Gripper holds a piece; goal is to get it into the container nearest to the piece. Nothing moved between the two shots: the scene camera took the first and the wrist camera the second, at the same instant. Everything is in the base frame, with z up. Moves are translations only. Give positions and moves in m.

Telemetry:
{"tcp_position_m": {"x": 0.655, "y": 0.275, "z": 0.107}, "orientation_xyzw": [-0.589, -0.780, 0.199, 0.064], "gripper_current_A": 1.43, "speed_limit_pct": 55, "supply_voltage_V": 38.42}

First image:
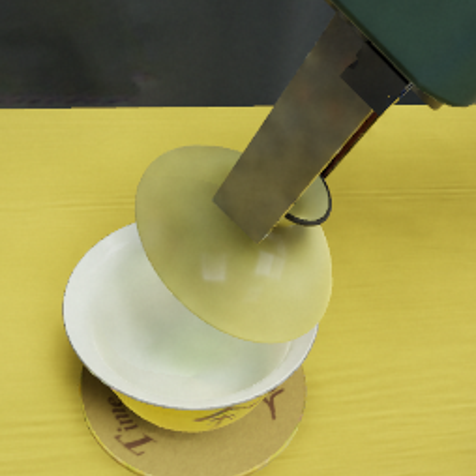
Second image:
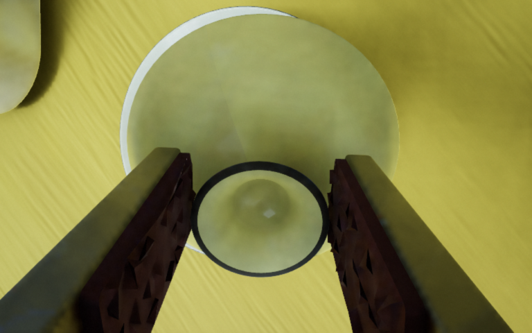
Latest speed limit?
55%
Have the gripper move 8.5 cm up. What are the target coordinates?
{"x": 0.655, "y": 0.275, "z": 0.192}
